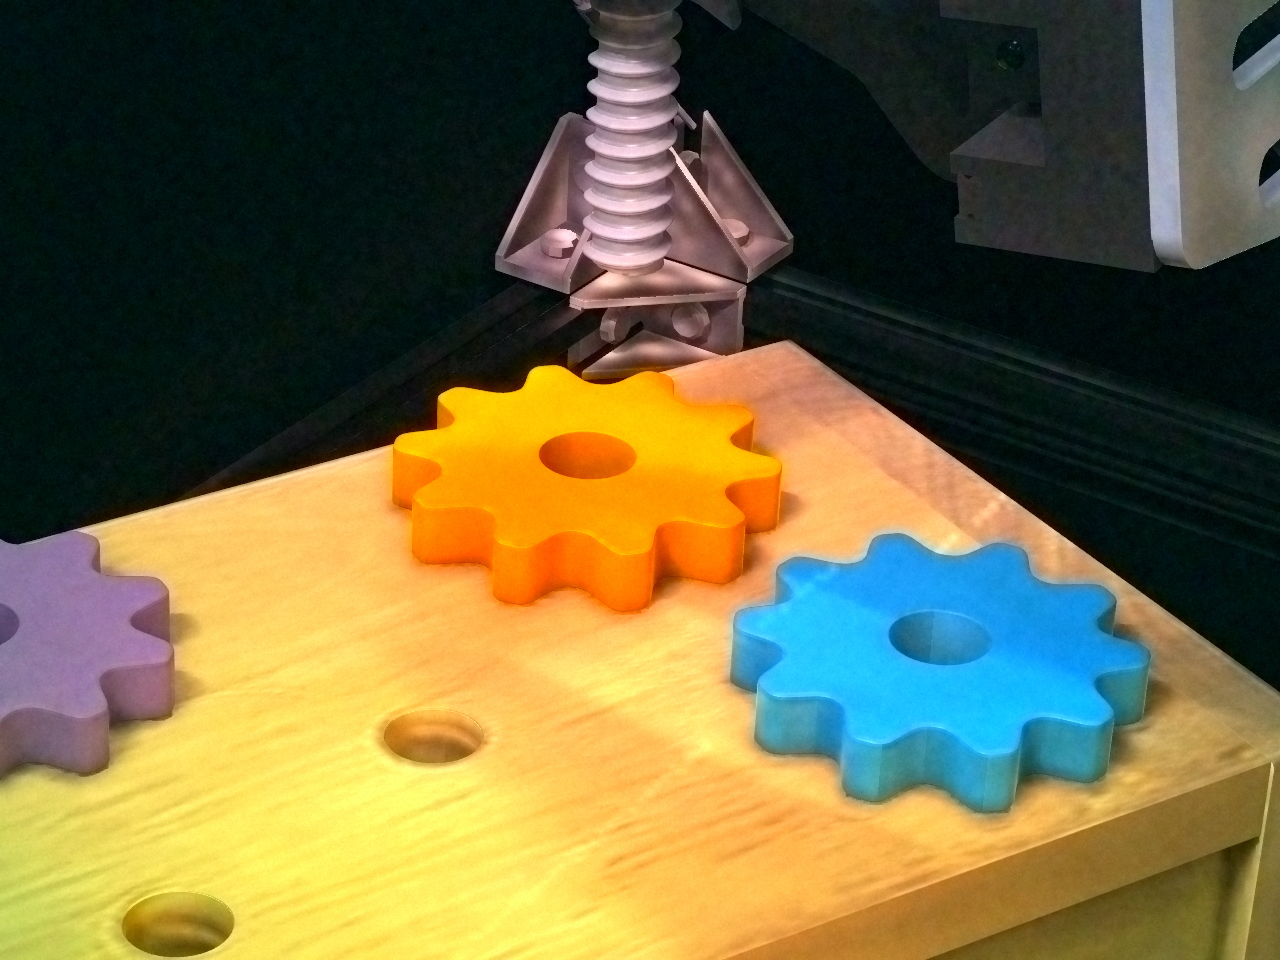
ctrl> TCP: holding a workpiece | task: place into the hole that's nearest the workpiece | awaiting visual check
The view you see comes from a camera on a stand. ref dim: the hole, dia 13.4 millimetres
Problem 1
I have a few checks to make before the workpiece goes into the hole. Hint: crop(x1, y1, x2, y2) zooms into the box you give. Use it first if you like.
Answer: crop(260, 0, 960, 700)
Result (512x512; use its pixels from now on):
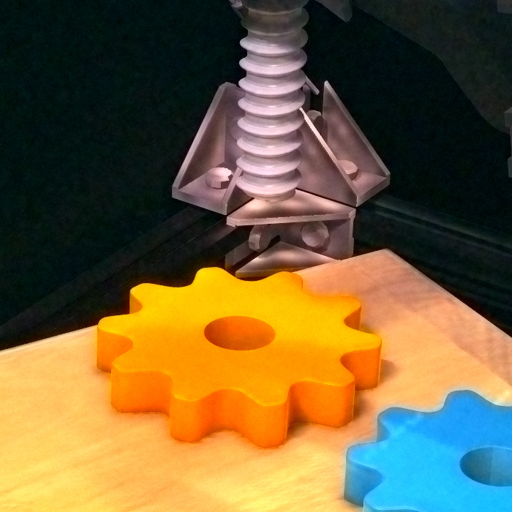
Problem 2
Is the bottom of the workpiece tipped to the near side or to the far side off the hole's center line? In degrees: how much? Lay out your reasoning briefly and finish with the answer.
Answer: Bottom at [265, 190]
30 mm back along its center line: [271, 41]
If it were straight, that would be at [272, 40]
The difference has a component of 0.8 px to the near side
At about 2.23 px/mm, that's 0.8 / 2.23 = 0.4 mm
Its back end leans asin(0.4 / 30) = 1° that way, so its bottom points to the far side
Answer: 1 degree to the far side
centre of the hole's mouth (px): [239, 332]
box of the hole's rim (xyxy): [204, 315, 275, 350]
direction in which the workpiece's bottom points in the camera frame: [-0.04, 0.86, 0.51]
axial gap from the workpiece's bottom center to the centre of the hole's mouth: 30.5 mm
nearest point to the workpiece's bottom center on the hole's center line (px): [245, 188]
